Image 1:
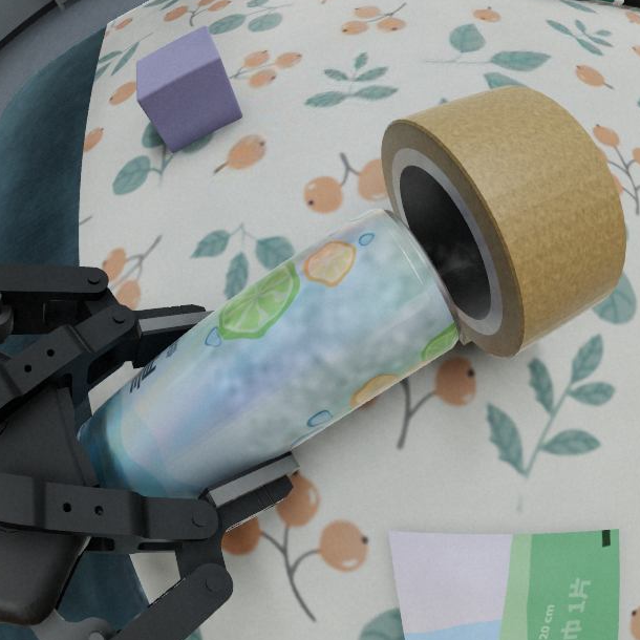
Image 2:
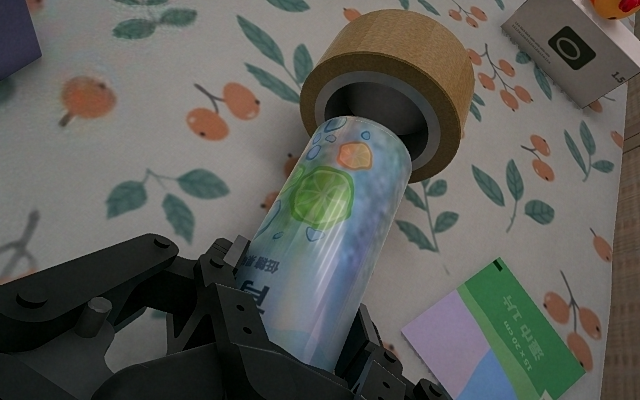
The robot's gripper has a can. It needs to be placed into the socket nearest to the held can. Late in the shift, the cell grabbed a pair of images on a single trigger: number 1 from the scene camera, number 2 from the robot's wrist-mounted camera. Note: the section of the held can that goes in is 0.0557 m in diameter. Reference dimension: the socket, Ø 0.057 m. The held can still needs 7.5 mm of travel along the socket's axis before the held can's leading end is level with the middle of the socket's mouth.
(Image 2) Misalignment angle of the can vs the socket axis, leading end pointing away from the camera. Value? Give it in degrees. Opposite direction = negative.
-6

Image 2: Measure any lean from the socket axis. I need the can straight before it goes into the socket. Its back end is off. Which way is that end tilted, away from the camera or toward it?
Away from the camera.

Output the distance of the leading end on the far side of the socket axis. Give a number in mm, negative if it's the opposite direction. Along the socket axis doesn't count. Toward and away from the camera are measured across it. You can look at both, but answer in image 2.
9.2
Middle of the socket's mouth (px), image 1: (441, 244)
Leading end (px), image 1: (423, 271)
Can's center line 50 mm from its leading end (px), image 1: (301, 347)
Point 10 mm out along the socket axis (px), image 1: (414, 257)
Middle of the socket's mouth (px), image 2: (374, 128)
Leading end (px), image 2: (364, 149)
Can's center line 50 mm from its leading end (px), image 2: (327, 225)
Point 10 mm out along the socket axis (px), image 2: (367, 141)
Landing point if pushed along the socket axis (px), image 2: (369, 140)
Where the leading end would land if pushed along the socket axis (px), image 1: (442, 261)

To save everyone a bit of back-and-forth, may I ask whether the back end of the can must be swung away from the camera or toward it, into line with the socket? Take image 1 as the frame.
Toward
